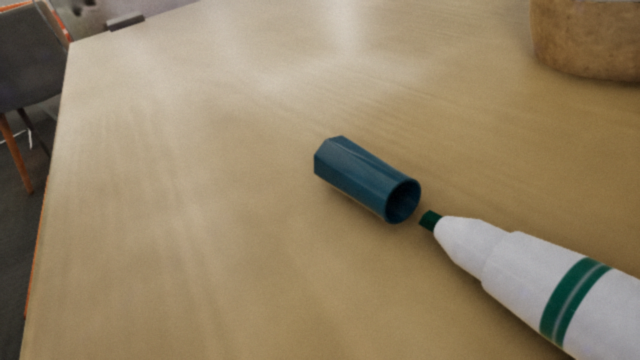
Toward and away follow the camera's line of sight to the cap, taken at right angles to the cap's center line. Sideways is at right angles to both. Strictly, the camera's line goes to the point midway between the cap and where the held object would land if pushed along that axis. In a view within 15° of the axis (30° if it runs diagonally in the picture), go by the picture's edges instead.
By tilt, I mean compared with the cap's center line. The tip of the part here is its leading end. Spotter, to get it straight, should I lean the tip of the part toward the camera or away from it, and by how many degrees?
Toward the camera, 2°
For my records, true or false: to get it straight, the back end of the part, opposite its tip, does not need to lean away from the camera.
False
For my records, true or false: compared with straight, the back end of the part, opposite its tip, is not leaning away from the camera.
True
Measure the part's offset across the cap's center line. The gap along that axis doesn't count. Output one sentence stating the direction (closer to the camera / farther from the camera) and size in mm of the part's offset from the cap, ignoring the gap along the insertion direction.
The part is 2 mm farther from the camera.
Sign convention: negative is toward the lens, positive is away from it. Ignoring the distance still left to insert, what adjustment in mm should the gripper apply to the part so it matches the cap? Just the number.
-2
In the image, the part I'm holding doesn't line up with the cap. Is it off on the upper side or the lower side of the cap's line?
lower
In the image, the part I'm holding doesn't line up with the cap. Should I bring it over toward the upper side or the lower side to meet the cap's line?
upper
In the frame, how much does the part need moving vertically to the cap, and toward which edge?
1 mm, toward the top edge
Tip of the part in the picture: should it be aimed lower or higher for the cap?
higher
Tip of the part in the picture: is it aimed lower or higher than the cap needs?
lower
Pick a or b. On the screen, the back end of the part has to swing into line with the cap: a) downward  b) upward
a
